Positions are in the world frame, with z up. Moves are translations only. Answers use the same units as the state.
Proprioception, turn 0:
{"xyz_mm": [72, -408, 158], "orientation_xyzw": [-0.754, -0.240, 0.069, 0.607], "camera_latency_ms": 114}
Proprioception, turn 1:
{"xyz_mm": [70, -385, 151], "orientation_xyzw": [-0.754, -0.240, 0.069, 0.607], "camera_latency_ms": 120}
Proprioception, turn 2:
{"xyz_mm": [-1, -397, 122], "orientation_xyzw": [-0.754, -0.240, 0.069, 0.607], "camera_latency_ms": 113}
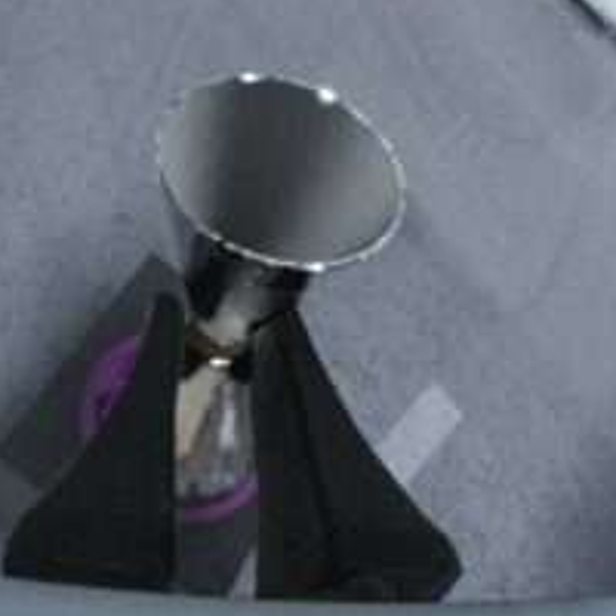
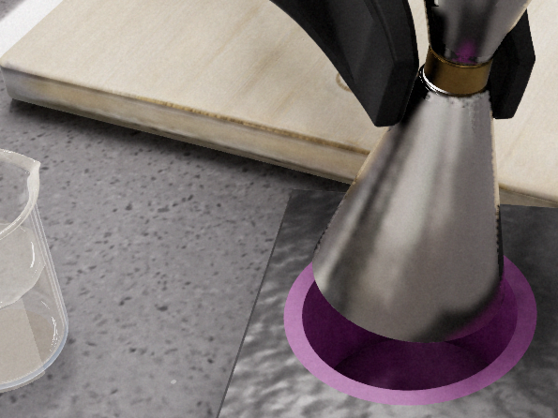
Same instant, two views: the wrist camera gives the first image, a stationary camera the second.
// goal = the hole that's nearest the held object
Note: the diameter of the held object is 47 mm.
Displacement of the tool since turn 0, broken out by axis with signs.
[-73, 11, -36]
